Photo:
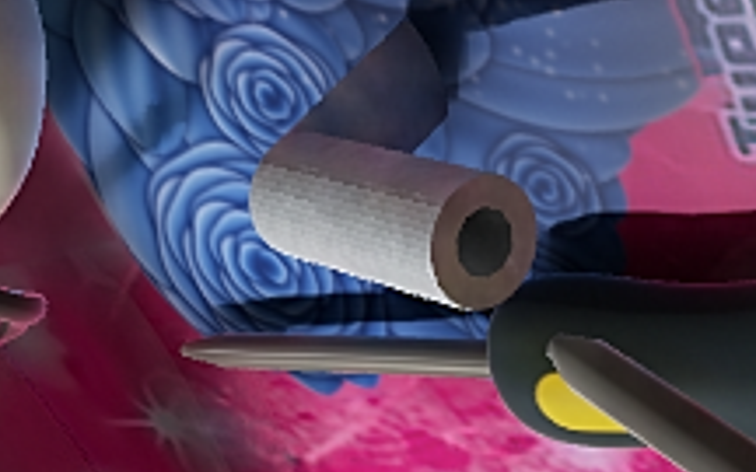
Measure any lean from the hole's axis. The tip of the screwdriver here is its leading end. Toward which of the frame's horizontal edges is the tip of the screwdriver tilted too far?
Toward the top edge
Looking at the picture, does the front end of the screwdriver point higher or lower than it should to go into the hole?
higher
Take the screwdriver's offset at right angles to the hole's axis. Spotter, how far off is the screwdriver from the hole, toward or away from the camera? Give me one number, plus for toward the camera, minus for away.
+1.1 mm
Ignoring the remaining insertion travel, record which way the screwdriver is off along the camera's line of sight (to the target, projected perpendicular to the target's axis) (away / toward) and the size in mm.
Toward, 1.1 mm
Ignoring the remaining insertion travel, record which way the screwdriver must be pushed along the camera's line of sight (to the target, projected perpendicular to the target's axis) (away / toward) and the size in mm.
Away, 1.1 mm
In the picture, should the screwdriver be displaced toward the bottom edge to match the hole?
No
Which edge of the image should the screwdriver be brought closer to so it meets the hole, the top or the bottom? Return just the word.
top
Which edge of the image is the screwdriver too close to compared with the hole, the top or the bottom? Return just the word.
bottom
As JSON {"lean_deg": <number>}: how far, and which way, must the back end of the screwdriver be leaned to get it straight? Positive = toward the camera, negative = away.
{"lean_deg": -10}
